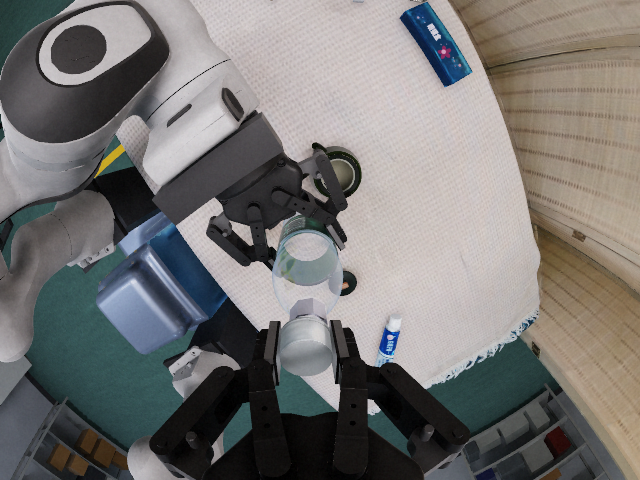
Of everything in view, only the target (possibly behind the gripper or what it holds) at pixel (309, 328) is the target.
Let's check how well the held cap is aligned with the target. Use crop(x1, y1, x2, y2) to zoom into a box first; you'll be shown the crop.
crop(240, 280, 340, 380)
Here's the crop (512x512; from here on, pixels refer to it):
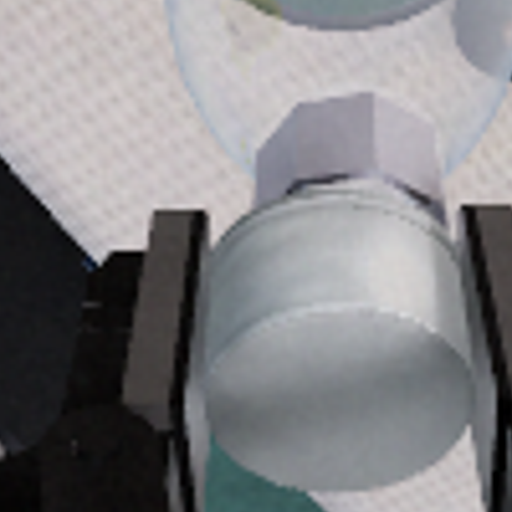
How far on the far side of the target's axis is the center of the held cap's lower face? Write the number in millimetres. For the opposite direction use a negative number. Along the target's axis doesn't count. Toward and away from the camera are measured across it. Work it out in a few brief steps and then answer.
Leading end at (335, 290), target at (353, 249)
Gap along the axis ≈ 6.5 mm
Pushed straight on, it lands at (334, 258)
Its miss has a component of 8.8 px away from the camera
Scale that way ≈ 5.81 px/mm
Offset = 8.8 / 5.81 = 1.5 mm
Final answer: 1.5
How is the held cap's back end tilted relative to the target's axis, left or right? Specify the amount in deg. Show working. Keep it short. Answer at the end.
Leading end at (335, 290)
20 mm back along its center line: (339, 401)
If it were straight, that would be at (337, 400)
The difference has a component of 1.4 px right
At about 8.59 px/mm, that's 1.4 / 8.59 = 0.2 mm
Its back end leans asin(0.2 / 20) = 1° that way, so its leading end points left
Final answer: Right, 1°
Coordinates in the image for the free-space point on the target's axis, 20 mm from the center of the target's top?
(357, 353)
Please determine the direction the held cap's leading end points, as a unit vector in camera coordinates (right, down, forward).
[-0.06, -0.37, 0.93]
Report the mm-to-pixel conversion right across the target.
7.7
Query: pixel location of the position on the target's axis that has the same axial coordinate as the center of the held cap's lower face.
(355, 281)
